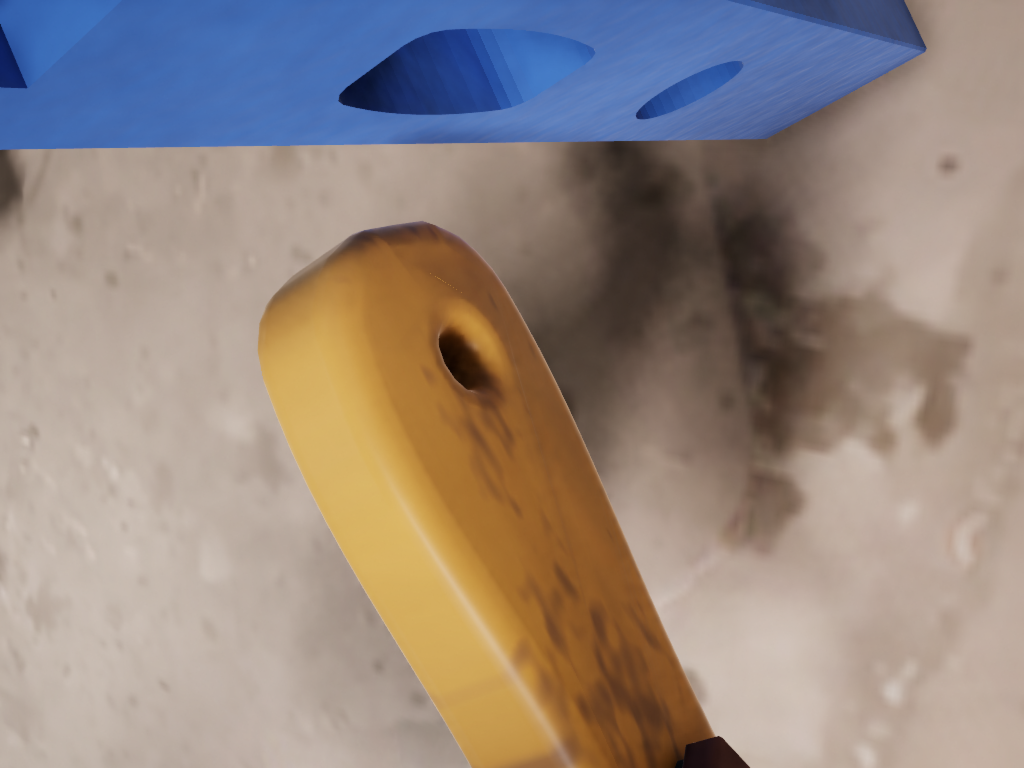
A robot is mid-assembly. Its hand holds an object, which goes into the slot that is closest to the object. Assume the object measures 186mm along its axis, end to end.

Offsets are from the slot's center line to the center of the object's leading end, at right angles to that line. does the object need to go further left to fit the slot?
no
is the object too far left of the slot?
yes
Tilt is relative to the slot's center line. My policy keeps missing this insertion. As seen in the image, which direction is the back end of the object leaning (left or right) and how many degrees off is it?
Right, 2.6 degrees
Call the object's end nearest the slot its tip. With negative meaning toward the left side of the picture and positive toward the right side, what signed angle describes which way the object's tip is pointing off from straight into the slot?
-2.6°
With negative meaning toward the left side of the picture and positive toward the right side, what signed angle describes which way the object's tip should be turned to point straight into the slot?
+2.6°
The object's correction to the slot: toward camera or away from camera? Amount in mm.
Toward camera, 2.8 mm.
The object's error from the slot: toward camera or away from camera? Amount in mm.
Away from camera, 2.8 mm.
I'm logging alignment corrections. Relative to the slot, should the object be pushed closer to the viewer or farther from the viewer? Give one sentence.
It should be pushed closer to the viewer.
